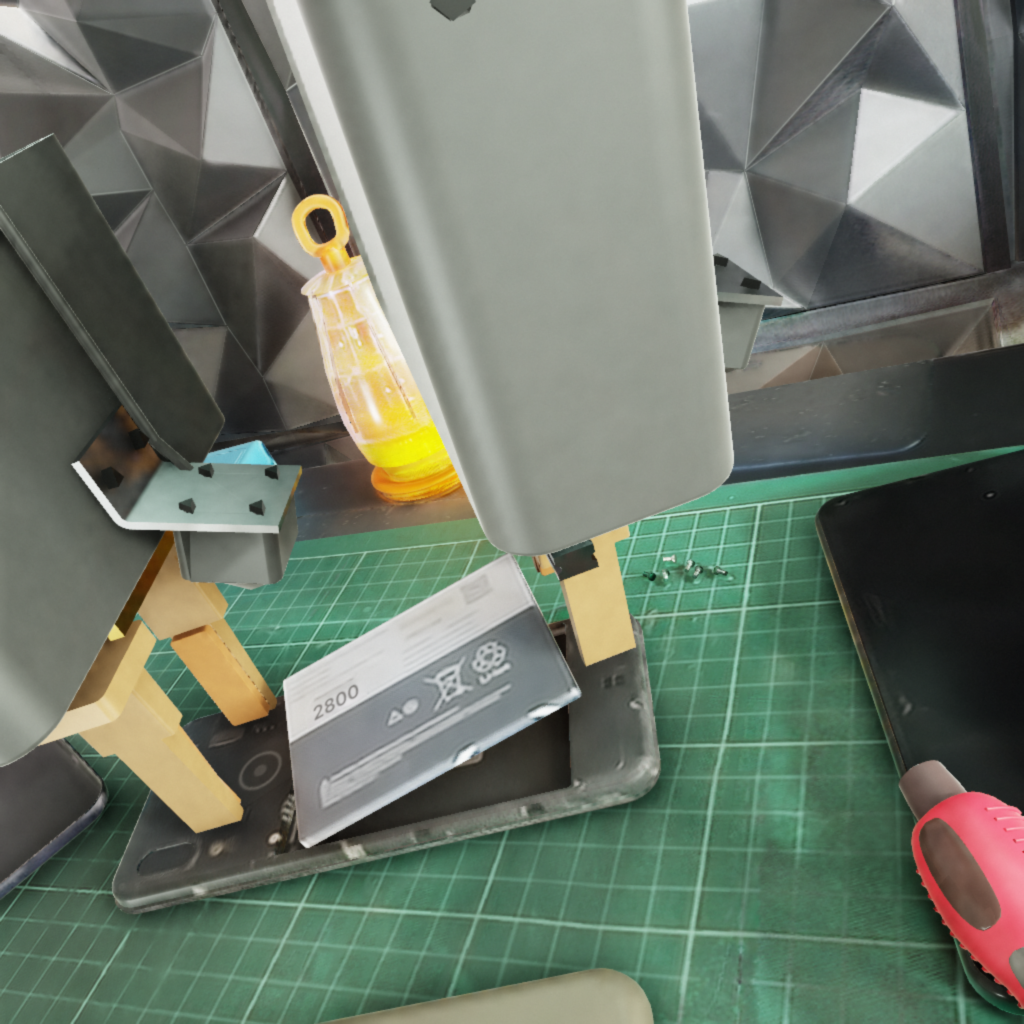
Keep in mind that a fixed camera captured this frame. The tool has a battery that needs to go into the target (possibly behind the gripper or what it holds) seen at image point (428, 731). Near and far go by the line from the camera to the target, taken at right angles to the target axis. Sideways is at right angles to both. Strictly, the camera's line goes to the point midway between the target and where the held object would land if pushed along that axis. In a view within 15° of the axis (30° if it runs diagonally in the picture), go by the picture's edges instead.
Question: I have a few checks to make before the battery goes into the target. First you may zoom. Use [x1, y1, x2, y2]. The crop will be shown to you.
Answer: [180, 300, 800, 920]
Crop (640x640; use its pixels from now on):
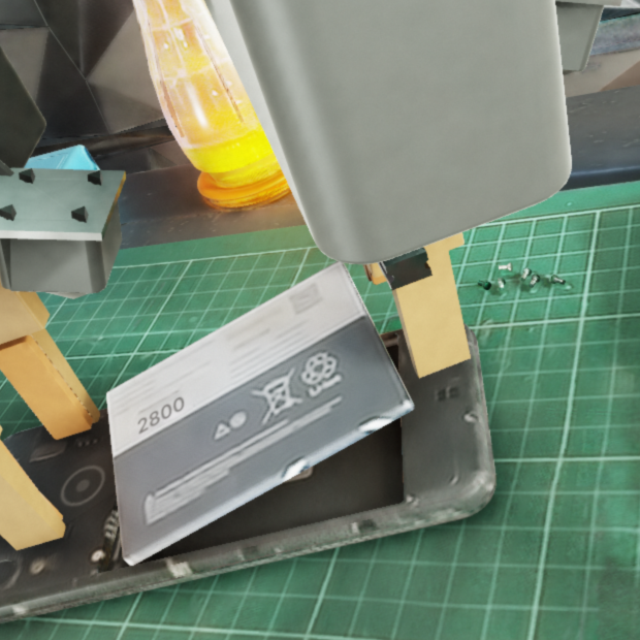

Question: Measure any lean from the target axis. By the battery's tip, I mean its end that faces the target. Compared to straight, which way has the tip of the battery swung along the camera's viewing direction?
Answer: Away from the camera

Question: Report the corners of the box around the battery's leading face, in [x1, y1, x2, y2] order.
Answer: [112, 264, 416, 569]

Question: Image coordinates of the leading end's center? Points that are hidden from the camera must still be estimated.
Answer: [249, 404]

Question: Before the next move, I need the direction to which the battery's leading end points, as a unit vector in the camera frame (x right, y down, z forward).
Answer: [0.43, 0.69, 0.58]

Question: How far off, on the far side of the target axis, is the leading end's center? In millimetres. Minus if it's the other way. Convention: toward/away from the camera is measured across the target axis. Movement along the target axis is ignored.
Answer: -4.2

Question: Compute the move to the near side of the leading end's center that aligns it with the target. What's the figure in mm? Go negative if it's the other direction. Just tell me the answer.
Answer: -4.2

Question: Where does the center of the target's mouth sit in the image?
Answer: [256, 445]

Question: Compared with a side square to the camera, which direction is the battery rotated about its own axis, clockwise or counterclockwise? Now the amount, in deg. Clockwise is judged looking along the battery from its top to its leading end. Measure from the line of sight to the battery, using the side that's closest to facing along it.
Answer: 17 degrees clockwise

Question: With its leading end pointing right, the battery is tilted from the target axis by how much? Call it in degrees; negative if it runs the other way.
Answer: 8

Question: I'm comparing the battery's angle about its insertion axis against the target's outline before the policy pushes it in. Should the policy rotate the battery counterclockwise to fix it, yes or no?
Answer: No.

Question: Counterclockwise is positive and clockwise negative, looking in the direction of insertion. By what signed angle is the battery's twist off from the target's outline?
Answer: +14°
